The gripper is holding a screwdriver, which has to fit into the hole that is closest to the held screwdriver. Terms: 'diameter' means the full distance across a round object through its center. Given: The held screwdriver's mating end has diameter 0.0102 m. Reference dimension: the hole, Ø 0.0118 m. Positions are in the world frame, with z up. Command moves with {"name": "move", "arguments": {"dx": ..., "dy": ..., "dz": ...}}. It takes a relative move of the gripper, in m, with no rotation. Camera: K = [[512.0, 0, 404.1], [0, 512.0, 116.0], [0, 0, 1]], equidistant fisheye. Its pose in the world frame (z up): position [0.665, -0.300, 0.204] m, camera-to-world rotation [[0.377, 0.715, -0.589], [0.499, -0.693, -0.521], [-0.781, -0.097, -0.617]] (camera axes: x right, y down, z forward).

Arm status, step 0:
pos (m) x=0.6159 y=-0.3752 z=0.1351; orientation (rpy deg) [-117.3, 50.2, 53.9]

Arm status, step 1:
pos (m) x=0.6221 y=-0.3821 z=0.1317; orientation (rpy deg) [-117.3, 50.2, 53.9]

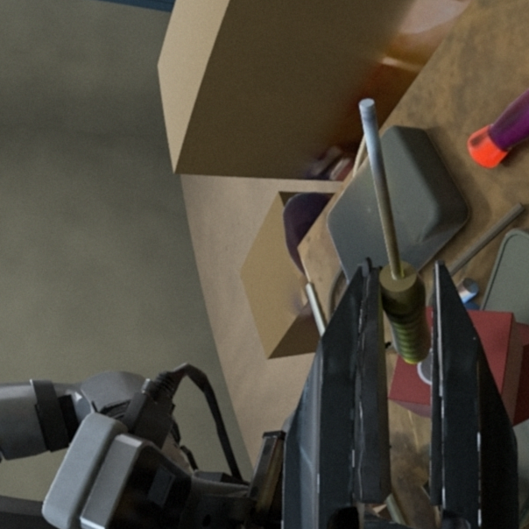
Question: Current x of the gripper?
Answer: 0.6221
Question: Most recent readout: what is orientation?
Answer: [-117.3, 50.2, 53.9]
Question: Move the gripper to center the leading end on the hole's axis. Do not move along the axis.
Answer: {"name": "move", "arguments": {"dx": -0.0032, "dy": 0.0000, "dz": -0.0006}}
